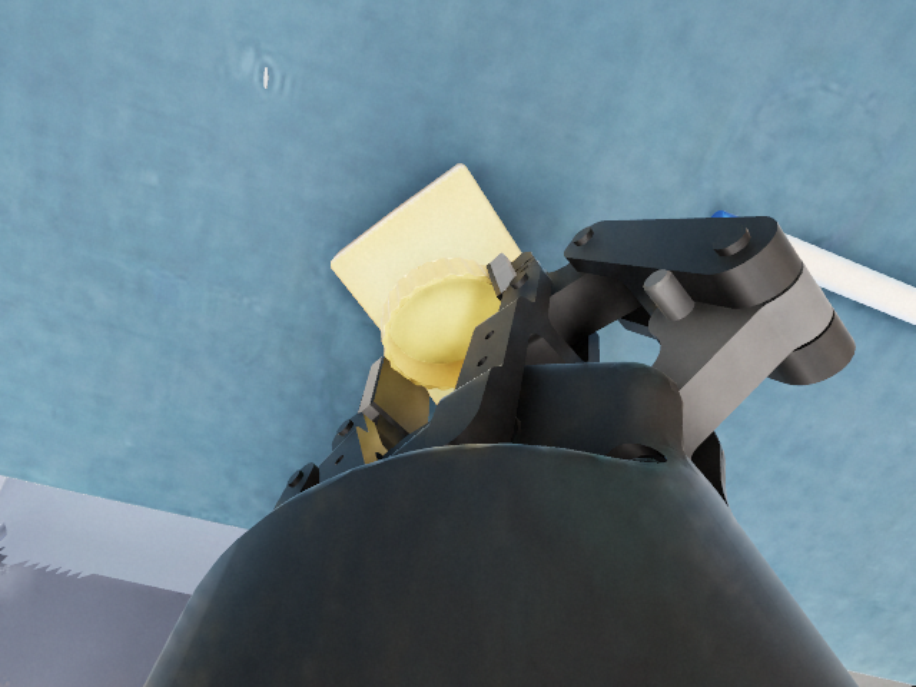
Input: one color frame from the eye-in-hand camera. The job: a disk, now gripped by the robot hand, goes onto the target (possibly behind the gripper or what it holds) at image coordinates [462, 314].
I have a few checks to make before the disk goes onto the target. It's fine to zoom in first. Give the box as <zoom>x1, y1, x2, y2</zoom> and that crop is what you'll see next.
<zoom>210, 0, 770, 560</zoom>
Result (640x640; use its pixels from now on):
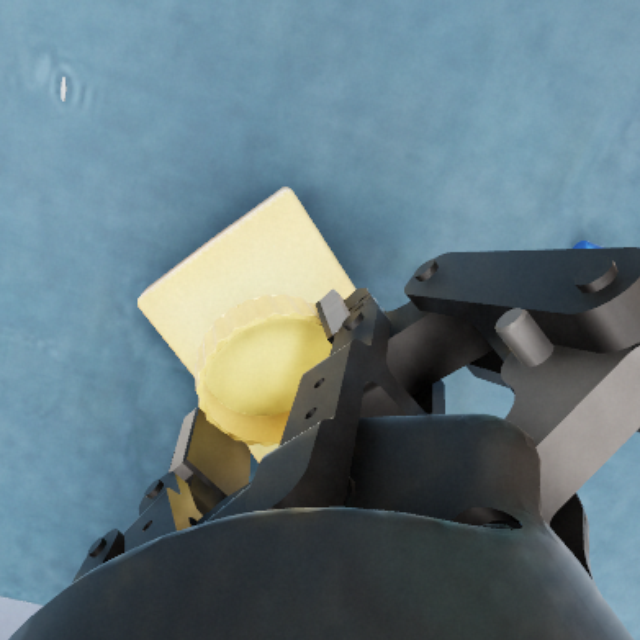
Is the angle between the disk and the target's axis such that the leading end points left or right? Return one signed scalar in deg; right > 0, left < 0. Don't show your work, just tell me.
-11
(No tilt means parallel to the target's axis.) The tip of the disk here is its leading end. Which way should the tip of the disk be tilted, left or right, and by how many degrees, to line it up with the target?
Right, 11 degrees
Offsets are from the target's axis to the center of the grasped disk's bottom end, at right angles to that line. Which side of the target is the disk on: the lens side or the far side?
the lens side
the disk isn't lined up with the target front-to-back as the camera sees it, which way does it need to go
back, away from the camera
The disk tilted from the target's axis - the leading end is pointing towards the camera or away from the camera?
towards
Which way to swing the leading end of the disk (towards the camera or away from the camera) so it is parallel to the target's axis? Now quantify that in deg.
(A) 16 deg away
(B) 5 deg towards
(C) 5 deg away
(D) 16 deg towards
A
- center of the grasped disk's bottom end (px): [269, 359]
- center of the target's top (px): [287, 359]
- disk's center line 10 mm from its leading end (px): [276, 377]
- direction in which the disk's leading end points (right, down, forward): [-0.22, -0.58, 0.79]
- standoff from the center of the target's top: 37.1 mm
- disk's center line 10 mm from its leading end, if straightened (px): [269, 370]
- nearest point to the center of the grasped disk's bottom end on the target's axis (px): [291, 396]
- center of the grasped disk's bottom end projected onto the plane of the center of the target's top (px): [269, 327]
